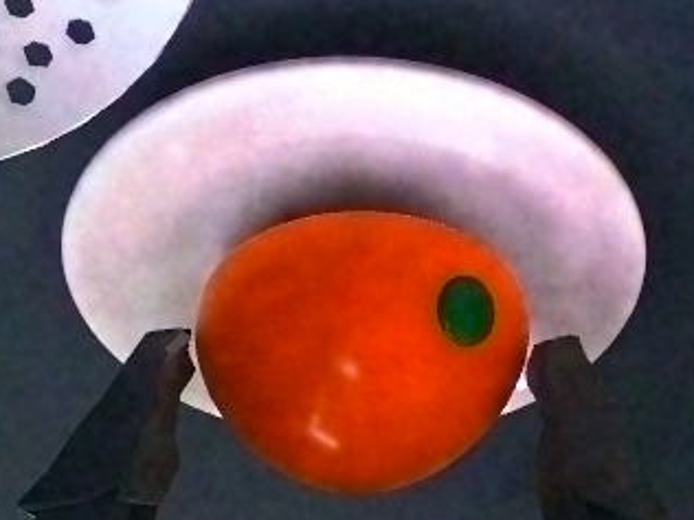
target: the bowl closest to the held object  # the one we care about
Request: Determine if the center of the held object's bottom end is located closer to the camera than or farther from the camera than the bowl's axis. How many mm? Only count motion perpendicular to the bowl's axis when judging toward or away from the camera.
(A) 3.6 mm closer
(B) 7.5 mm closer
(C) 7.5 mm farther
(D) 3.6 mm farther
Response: D
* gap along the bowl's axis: 2.9 mm
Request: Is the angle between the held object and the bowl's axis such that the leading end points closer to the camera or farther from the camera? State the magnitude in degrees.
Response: 1° farther
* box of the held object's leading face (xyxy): [197, 209, 528, 415]
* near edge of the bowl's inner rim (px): (371, 96)
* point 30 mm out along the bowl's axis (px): (355, 461)
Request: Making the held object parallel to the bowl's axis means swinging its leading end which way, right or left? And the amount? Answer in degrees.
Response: 0°
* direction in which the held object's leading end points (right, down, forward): [-0.05, -0.65, 0.76]
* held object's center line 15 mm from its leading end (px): (362, 400)
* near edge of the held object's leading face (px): (371, 208)
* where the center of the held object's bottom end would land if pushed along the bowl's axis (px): (366, 312)
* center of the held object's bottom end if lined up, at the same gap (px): (362, 313)
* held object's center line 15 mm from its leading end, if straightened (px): (363, 401)
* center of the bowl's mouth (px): (363, 300)
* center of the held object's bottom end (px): (366, 325)
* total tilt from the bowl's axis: 1°
